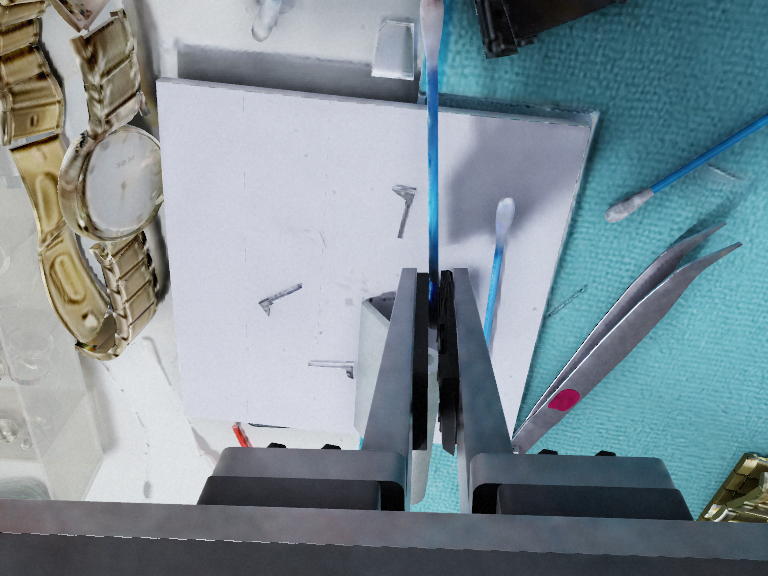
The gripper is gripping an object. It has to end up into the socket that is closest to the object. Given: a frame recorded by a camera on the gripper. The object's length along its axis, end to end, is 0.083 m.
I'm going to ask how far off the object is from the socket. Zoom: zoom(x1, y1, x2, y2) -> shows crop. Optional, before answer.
zoom(320, 220, 510, 410)
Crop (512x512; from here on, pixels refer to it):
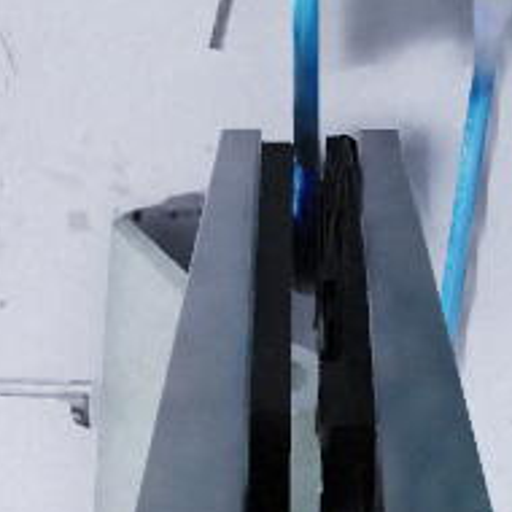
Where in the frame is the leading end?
(308, 292)
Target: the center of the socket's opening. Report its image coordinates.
(277, 374)
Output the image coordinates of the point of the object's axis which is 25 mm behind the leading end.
(307, 60)
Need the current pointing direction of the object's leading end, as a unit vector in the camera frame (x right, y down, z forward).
[0.04, 0.88, 0.47]
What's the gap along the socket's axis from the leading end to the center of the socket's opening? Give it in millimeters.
11.4 mm
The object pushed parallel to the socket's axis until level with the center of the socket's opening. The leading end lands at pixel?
(296, 385)
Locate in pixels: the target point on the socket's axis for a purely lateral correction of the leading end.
(289, 282)
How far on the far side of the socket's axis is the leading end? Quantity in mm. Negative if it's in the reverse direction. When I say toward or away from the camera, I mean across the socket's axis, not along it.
-1.4
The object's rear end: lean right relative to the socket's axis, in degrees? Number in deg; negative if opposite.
-6
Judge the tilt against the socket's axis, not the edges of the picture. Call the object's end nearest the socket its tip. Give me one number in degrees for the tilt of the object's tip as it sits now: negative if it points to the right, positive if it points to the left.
-6°
